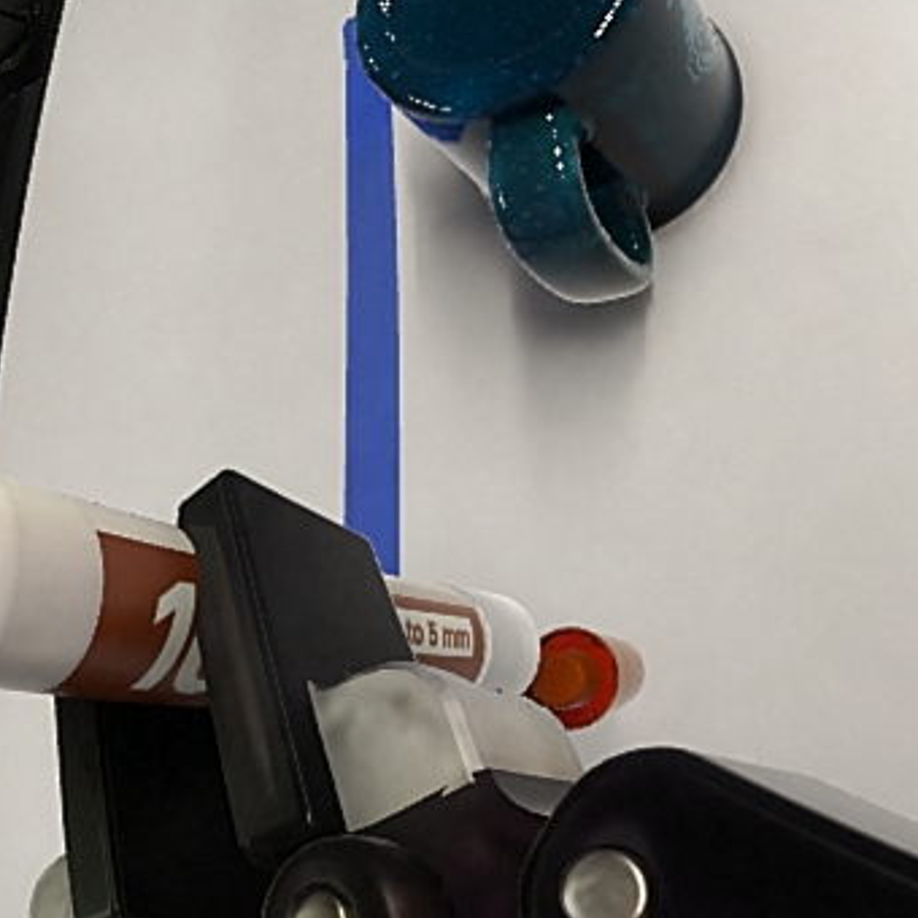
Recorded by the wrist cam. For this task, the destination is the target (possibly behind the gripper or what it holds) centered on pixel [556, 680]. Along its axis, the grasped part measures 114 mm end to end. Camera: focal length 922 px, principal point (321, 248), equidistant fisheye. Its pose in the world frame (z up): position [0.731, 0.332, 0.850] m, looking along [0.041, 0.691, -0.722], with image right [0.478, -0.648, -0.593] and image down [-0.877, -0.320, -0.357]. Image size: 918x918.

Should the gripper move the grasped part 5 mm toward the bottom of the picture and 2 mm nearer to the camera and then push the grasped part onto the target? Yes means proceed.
No. Tilt the grasped part's tail end 2.4° toward the bottom of the picture, pivoting on its leading end. Then make that move, and push it straight on.
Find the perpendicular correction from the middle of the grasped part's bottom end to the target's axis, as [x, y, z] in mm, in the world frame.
[-3.4, -4.5, 0.0]
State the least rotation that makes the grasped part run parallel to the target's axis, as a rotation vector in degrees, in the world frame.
[2, -2, 0]
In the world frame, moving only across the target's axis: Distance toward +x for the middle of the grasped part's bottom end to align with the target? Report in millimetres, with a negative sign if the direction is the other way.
-3
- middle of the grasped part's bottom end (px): (486, 651)
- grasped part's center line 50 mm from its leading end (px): (272, 630)
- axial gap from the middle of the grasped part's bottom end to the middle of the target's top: 23 mm
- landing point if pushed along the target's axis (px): (546, 650)
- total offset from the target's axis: 6 mm
